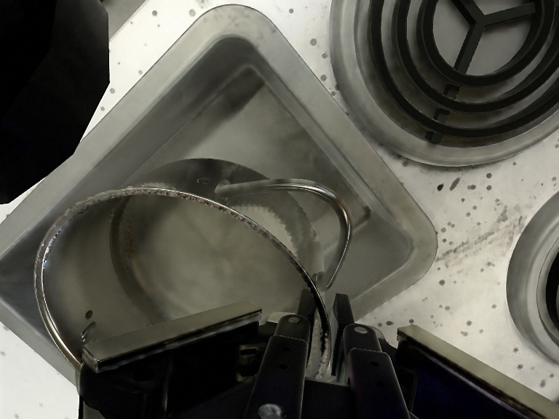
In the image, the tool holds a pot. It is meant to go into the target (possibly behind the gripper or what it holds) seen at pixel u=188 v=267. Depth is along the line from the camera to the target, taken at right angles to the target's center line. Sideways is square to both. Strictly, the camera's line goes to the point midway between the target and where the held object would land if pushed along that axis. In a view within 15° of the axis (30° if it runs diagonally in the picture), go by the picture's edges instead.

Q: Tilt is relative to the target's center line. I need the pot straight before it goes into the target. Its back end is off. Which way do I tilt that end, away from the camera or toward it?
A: Toward the camera.

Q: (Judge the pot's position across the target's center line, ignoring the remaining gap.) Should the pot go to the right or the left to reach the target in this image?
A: The left

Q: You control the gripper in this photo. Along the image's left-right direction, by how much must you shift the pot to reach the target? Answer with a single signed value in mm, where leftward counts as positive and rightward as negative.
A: +12.2 mm

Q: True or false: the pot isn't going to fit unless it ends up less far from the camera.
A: False
